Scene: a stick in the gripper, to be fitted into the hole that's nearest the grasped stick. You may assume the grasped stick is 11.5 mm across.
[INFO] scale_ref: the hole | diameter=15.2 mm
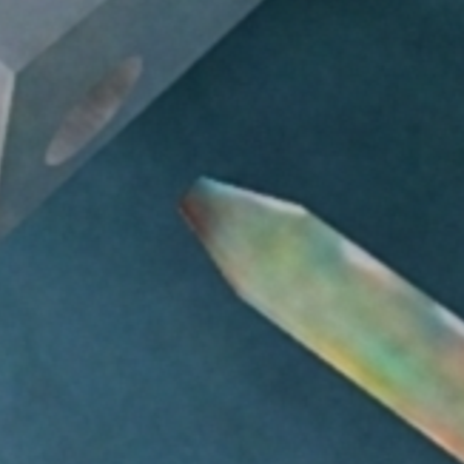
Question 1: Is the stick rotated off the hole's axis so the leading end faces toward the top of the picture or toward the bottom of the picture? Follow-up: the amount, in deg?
5° down
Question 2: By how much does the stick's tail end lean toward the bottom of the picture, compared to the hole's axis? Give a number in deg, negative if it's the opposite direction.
-5
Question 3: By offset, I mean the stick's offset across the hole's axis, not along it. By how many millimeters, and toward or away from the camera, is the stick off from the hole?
4.5 mm away from the camera.
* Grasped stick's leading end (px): (189, 192)
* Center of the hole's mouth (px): (95, 110)
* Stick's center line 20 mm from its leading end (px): (341, 302)
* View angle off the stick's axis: 80°
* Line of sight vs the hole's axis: 76°
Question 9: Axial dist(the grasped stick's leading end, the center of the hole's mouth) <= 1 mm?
No
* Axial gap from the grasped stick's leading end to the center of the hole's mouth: 12.8 mm
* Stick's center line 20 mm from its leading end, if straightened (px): (331, 315)
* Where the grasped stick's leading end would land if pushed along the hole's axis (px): (103, 117)
